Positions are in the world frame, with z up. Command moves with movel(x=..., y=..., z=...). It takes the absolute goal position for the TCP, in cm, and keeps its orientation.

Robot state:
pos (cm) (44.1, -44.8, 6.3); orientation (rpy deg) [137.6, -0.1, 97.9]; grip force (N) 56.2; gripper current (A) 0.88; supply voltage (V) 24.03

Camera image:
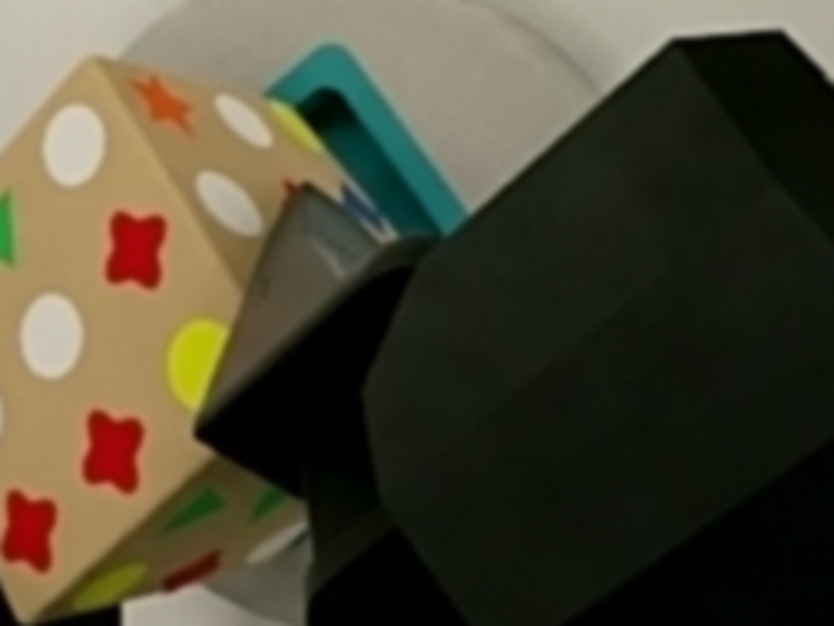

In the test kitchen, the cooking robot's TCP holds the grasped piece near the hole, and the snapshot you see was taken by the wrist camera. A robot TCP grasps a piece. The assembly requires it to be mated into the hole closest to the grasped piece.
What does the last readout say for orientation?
[137.6, -0.1, 97.9]
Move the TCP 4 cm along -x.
movel(x=40.1, y=-44.8, z=6.3)
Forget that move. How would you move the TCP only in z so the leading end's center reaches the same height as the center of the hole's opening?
movel(x=44.1, y=-44.8, z=5.2)
